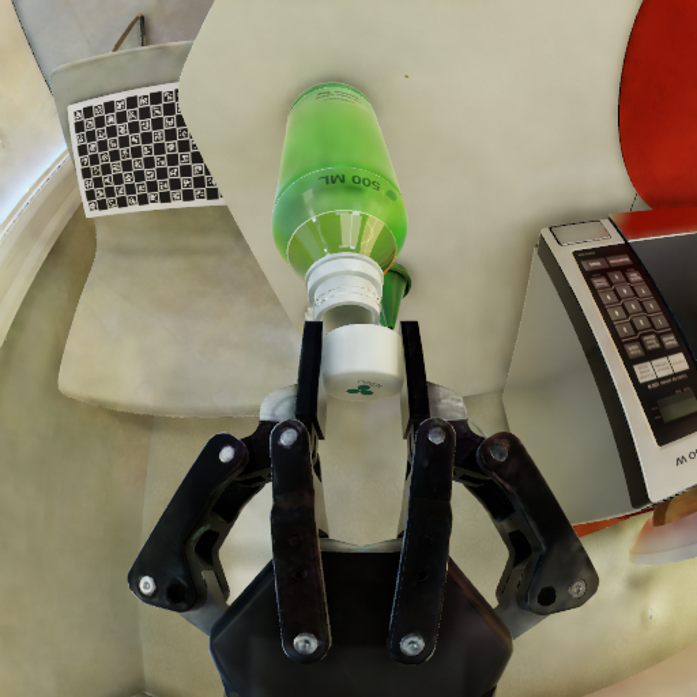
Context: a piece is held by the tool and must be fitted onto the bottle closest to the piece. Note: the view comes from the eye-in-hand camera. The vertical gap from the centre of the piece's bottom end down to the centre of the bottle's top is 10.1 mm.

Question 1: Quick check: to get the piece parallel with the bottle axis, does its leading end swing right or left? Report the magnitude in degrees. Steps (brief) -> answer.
Leading end at x=363, y=343
10 mm back along its center line: x=362, y=368
If it were straight, that would be at x=365, y=367
The difference has a component of 2.5 px left
At about 2.85 px/mm, that's 2.5 / 2.85 = 0.9 mm
Its rear end leans asin(0.9 / 10) = 5° that way, so its leading end points right
Final answer: 5° left
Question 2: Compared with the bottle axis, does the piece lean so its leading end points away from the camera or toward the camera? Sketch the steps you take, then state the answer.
If it were straight, the piece would be seen about 57° from end-on
It's seen about 61° from end-on
Its rear end leans 61 - 57 = 4° away from the camera, so its leading end points toward the camera
Final answer: Toward
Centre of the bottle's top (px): x=347, y=322
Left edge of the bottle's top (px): x=314, y=325
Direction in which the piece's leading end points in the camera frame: [0.02, -0.88, 0.47]
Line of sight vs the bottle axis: 54°
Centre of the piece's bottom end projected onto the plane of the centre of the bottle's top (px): x=360, y=321
